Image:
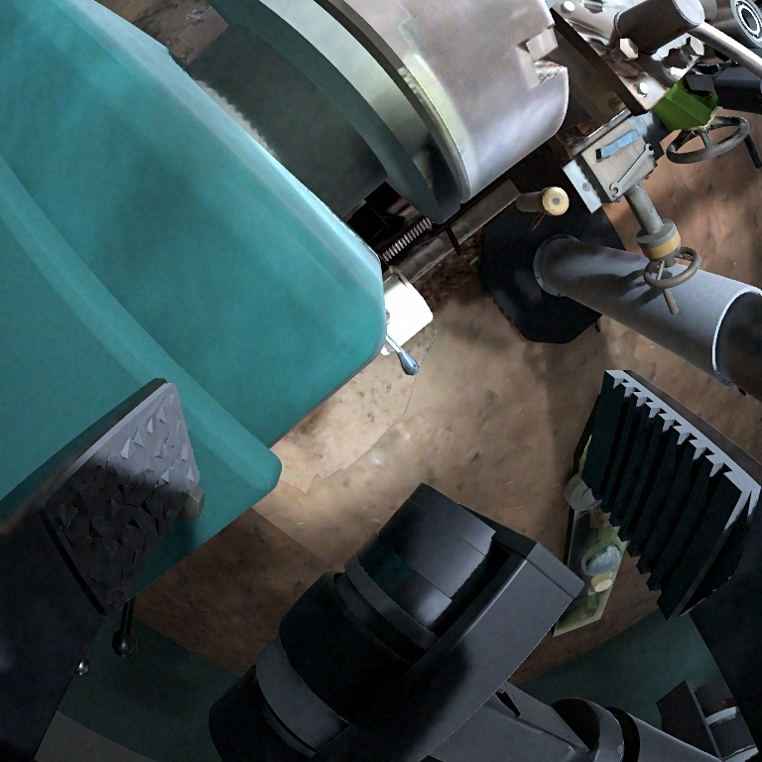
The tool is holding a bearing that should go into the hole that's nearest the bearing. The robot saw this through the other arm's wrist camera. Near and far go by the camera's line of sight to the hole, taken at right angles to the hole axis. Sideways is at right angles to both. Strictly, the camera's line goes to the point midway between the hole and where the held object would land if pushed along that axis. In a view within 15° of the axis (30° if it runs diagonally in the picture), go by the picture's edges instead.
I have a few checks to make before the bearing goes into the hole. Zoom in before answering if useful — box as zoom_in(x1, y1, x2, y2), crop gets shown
zoom_in(640, 30, 740, 130)
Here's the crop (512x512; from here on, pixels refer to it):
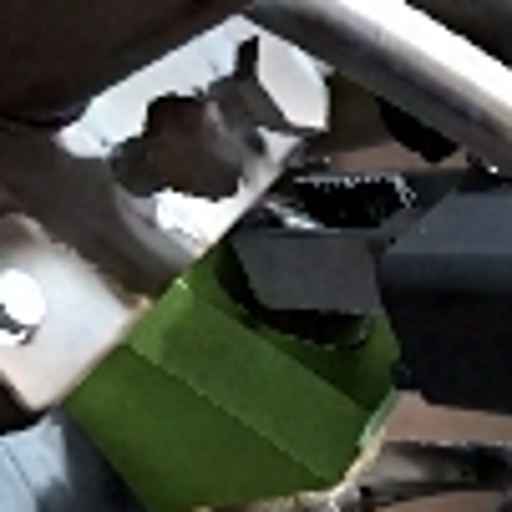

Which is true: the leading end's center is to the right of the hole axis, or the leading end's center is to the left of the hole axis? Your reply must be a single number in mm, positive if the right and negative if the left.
-0.6
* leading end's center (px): (288, 296)
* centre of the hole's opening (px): (294, 285)
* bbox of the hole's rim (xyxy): [211, 227, 375, 348]
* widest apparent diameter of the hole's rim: 187 px
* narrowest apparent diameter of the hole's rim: 82 px
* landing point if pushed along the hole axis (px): (285, 302)
